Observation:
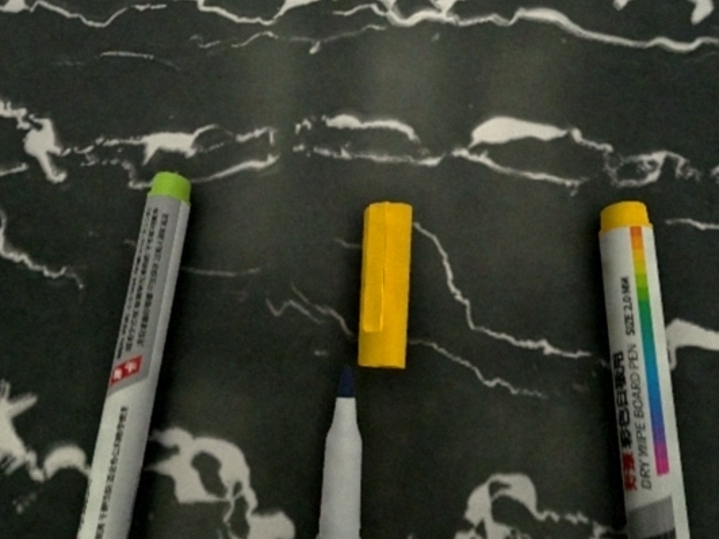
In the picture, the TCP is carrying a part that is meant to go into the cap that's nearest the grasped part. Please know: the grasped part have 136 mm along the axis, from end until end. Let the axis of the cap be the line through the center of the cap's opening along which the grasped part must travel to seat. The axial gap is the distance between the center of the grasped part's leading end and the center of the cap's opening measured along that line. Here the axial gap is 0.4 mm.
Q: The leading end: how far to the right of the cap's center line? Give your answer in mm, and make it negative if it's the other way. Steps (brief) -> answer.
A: Leading end at [347, 365], cap at [381, 366]
Gap along the axis ≈ 0.4 mm
Pushed straight in, it lands at [347, 363]
Its miss has a component of 33.6 px to the left
Scale that way ≈ 4.23 px/mm
Offset = 33.6 / 4.23 = 7.9 mm
Final answer: -7.9
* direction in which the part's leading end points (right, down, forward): [0.06, -0.97, 0.22]
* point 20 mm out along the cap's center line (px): [377, 456]
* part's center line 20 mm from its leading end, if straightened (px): [341, 455]
